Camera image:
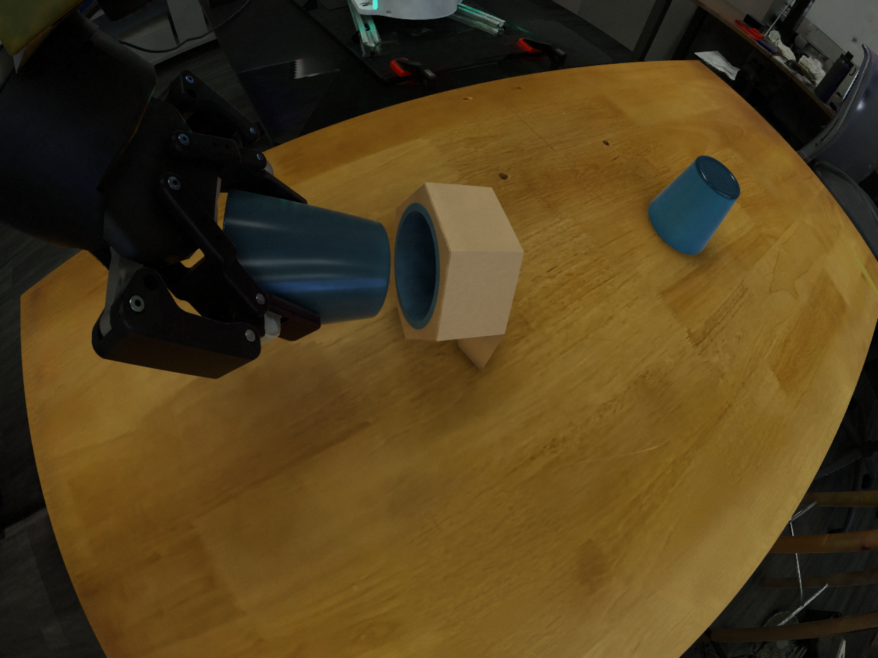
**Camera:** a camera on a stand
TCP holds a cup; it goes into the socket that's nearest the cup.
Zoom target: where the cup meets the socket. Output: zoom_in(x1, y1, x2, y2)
zoom_in(190, 150, 480, 440)
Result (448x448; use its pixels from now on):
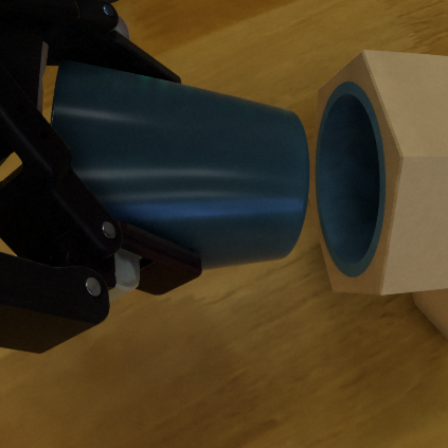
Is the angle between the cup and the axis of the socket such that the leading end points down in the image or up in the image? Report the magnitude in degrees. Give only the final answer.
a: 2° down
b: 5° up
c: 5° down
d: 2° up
c
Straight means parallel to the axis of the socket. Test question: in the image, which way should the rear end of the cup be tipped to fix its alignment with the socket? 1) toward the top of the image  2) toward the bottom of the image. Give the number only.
2
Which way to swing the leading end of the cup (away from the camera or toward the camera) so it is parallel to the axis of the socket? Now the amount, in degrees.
Toward, 3°
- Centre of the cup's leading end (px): (285, 184)
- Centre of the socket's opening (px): (345, 179)
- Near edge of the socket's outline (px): (379, 178)
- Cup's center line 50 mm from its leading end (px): (148, 178)
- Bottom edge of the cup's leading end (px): (281, 259)
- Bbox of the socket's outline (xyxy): [318, 94, 379, 264]
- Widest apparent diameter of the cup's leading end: 149 px
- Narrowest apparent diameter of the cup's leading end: 47 px
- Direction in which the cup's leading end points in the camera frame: [0.89, 0.00, 0.46]
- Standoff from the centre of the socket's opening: 23.2 mm
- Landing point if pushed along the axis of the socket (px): (344, 182)
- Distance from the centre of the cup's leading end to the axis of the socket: 1.4 mm
